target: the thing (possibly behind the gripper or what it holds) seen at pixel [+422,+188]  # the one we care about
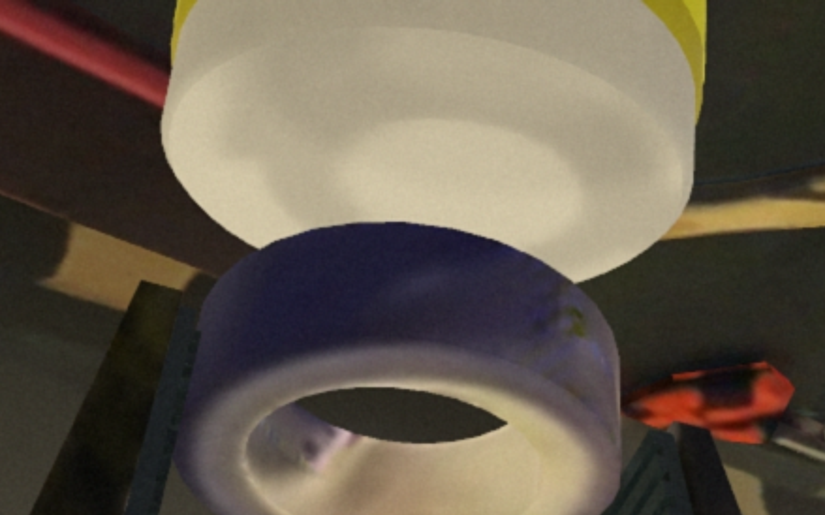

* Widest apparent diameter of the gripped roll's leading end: 421 px
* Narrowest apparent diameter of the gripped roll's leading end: 251 px
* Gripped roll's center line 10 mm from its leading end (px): (398, 428)
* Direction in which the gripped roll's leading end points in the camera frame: [0.09, -0.80, 0.59]

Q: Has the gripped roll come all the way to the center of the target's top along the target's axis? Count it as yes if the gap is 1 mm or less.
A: No
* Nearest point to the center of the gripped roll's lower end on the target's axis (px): (399, 380)
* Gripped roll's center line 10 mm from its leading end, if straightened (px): (396, 437)
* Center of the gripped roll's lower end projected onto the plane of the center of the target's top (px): (428, 166)

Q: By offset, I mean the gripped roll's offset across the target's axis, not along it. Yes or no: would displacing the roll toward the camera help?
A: No

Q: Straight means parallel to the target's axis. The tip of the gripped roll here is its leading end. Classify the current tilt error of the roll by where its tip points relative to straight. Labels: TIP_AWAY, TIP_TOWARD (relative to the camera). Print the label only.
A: TIP_AWAY

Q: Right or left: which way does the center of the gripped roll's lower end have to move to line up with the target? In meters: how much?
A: 0.0005 m left

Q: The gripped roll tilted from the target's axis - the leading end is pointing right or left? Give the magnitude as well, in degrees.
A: 1 deg left
